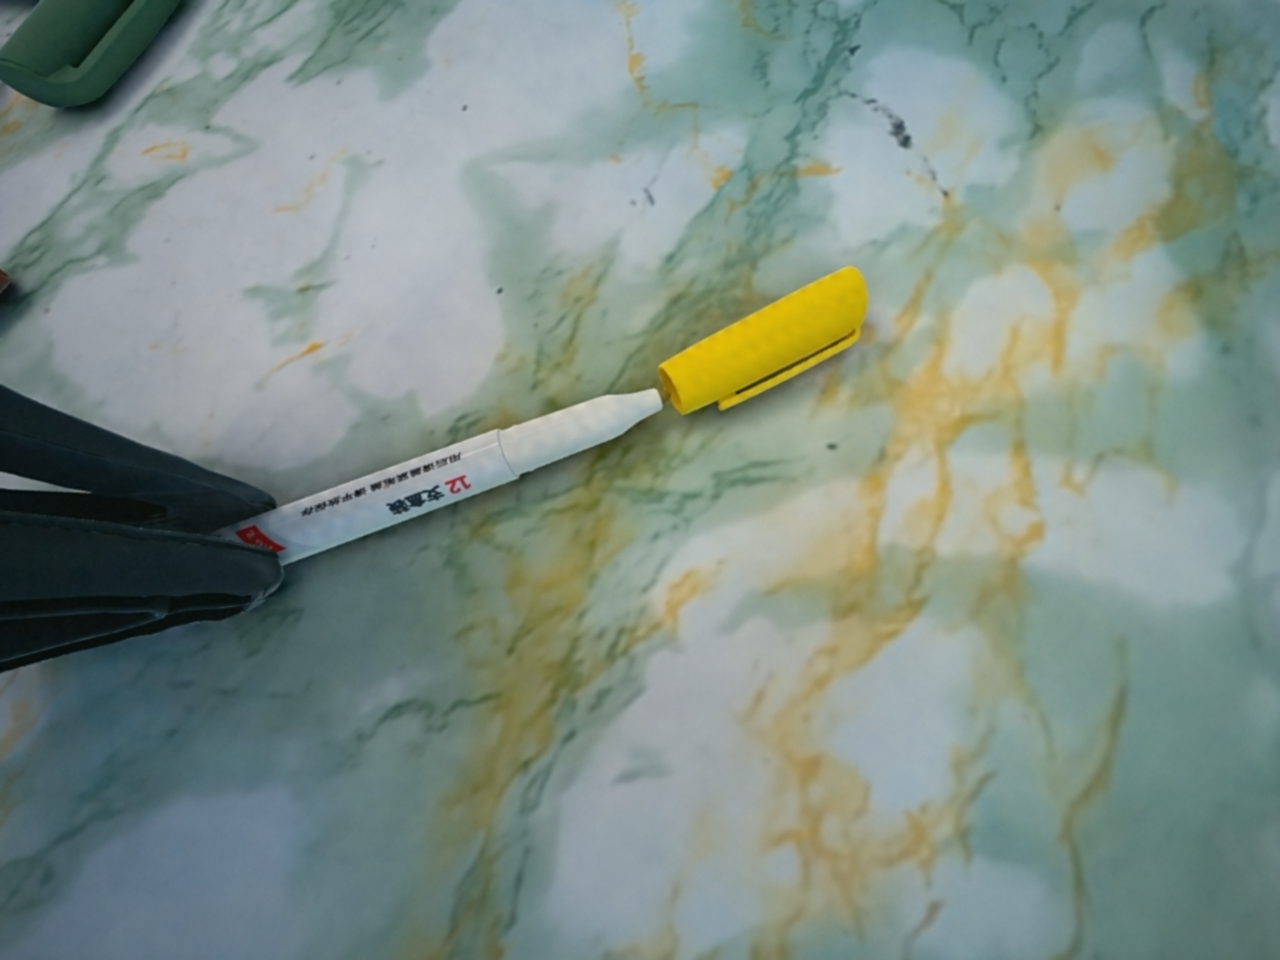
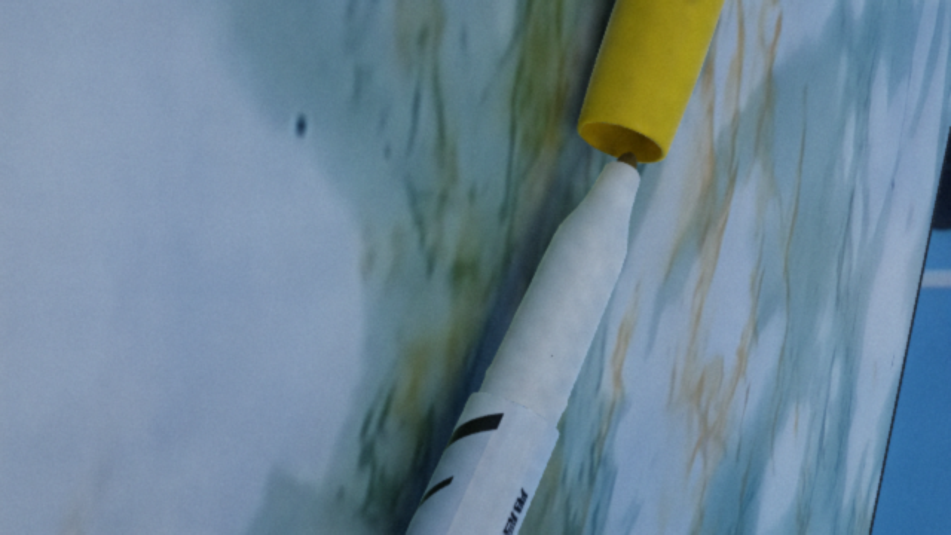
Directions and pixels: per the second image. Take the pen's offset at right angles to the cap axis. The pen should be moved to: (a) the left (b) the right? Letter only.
a
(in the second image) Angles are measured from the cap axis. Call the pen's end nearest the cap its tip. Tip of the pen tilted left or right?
Right
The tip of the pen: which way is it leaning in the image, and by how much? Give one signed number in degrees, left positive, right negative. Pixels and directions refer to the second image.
-5°
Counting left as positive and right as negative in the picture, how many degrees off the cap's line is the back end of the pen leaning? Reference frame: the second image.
5°
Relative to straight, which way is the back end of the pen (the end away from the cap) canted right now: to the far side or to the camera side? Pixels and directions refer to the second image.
Camera side
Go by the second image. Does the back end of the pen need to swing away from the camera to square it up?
Yes
